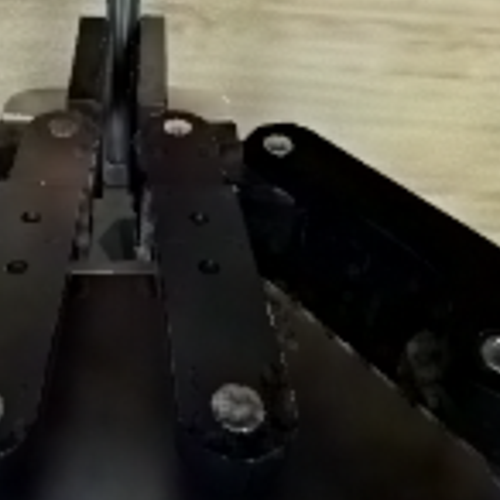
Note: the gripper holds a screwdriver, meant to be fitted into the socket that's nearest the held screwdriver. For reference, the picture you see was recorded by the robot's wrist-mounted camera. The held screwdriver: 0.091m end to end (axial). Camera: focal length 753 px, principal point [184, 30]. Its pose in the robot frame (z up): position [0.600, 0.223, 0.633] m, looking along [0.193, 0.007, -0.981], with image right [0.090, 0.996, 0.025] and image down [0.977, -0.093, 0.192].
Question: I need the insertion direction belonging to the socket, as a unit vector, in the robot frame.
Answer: [0.94, 0.00, -0.34]
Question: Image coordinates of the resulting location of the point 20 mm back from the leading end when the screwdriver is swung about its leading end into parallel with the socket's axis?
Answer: [107, 114]
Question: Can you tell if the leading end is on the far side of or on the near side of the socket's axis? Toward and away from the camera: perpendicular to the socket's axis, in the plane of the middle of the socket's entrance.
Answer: far side
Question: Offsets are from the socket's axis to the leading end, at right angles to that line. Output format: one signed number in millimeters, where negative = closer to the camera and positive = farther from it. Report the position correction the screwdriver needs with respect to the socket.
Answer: -5.6
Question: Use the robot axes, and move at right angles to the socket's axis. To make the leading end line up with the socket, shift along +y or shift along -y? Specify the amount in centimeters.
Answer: +y, 0.16 cm
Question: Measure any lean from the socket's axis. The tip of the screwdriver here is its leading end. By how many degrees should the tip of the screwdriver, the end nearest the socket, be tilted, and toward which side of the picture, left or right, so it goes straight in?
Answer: 8° to the right
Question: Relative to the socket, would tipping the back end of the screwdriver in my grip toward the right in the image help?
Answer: No
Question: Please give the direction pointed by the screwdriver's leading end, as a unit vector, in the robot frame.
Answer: [0.93, -0.14, -0.33]
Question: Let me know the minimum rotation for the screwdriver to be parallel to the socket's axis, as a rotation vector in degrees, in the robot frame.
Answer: [3, 1, 8]
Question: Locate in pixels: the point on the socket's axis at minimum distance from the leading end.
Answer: [124, 194]
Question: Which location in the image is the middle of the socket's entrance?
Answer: [131, 238]
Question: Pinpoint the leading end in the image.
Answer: [118, 179]
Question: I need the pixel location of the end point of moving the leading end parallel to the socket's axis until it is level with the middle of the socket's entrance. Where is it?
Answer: [125, 223]
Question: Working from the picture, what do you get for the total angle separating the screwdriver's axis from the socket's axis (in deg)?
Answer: 8°
